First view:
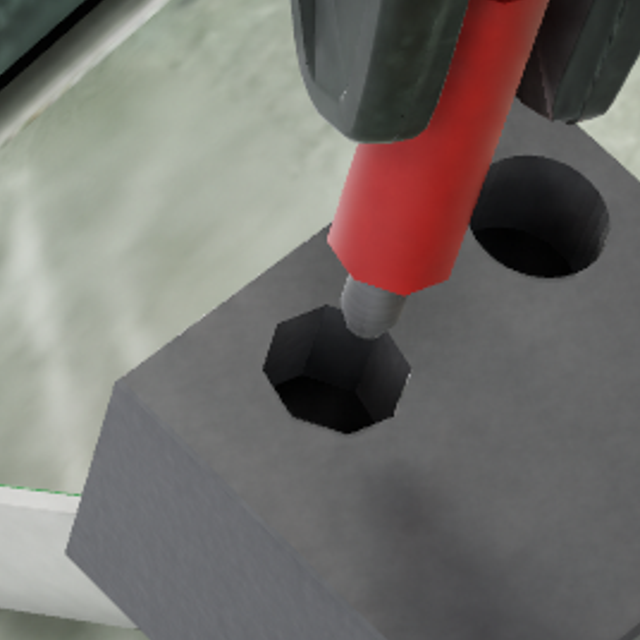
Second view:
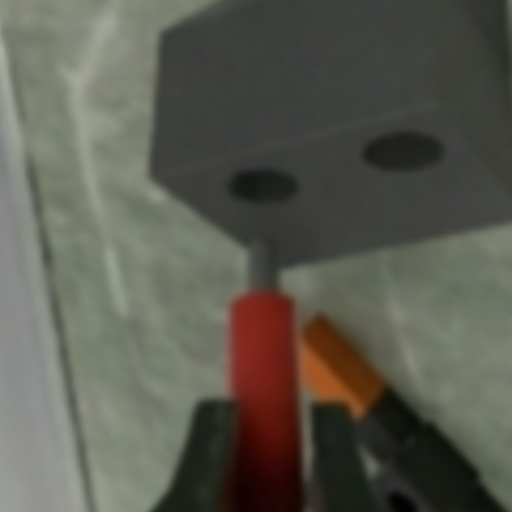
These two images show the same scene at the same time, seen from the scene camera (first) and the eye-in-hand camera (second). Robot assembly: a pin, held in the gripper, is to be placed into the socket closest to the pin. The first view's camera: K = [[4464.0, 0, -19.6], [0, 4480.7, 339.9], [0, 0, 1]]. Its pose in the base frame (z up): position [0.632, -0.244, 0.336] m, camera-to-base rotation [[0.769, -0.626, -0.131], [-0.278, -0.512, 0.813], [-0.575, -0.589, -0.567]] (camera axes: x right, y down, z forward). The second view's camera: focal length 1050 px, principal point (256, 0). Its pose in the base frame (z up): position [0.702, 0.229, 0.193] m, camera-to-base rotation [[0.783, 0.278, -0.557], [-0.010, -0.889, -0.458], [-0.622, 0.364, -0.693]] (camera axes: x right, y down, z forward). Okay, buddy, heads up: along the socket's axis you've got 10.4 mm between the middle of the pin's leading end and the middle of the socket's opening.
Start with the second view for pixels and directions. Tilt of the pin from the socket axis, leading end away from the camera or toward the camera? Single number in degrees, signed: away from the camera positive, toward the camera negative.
4
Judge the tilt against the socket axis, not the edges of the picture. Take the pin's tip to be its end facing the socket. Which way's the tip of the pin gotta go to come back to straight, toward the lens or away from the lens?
Toward
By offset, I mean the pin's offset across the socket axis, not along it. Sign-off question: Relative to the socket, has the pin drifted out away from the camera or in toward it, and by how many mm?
Out away from the camera, 1.5 mm
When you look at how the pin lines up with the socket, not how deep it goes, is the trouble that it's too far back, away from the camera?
Yes
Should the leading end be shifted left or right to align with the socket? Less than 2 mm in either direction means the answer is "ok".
ok
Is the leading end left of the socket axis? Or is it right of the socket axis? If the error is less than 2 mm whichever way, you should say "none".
none
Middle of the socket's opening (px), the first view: (337, 369)
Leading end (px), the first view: (365, 324)
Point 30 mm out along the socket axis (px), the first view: (400, 198)
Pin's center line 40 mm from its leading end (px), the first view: (455, 58)
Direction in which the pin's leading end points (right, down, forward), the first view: [-0.13, 0.59, 0.80]
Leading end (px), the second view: (263, 240)
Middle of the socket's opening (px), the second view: (262, 186)
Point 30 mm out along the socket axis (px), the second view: (260, 340)
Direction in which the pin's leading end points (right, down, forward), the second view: [-0.01, -0.76, 0.65]
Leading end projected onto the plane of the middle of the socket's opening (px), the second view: (263, 190)
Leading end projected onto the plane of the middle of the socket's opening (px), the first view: (343, 381)
